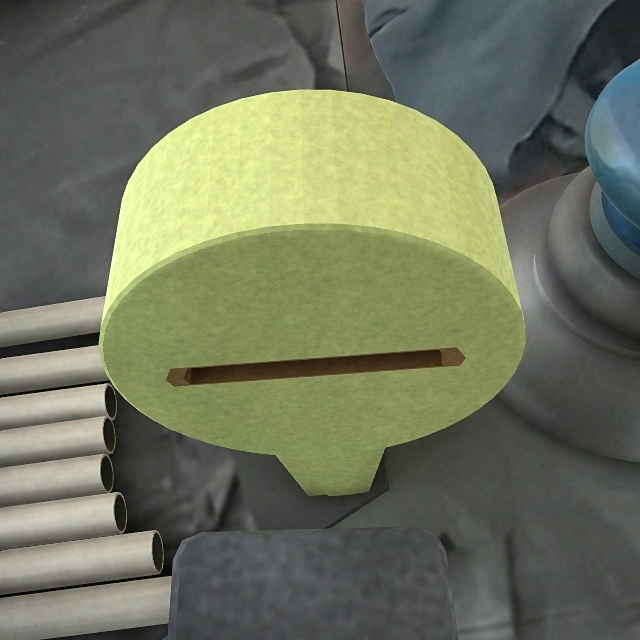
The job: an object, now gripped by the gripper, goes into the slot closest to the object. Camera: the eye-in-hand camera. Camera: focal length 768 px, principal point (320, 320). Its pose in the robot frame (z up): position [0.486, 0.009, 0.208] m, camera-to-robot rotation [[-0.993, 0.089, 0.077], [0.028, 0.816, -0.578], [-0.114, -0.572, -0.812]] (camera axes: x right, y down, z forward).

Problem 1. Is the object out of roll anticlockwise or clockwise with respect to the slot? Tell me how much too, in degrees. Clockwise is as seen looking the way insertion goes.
8° clockwise

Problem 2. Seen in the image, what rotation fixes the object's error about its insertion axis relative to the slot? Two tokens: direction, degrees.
anticlockwise 8

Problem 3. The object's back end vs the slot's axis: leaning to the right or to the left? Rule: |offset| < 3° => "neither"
neither

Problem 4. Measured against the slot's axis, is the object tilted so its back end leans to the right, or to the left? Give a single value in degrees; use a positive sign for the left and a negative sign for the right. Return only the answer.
-1

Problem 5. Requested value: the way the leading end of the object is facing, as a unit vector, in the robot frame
[0.02, -1.00, -0.01]

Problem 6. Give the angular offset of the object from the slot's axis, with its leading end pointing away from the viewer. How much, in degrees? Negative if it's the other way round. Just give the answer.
0

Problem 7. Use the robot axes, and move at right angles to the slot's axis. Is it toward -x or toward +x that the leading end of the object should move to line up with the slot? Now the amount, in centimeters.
0.3 cm -x

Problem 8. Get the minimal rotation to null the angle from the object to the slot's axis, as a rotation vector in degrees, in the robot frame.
[0, 0, -1]

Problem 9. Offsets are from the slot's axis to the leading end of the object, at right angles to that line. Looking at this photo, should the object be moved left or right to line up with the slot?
It should be moved right.

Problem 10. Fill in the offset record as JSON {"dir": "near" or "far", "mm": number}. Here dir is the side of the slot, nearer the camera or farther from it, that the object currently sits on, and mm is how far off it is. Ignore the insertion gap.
{"dir": "far", "mm": 15}

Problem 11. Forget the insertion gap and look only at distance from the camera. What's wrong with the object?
Too far from the camera.

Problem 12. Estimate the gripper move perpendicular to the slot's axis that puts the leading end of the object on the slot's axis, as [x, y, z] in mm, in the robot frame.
[-3.4, 0.0, 14.6]
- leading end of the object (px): (309, 528)
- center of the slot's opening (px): (313, 367)
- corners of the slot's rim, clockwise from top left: (180, 369), (448, 349), (447, 365), (187, 384)
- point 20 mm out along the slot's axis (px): (315, 445)
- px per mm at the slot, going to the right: 4.3
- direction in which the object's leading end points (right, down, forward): [-0.04, -0.81, 0.58]
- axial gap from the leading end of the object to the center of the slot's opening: 3.3 cm
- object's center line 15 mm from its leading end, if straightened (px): (311, 597)
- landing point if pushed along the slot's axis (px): (307, 399)
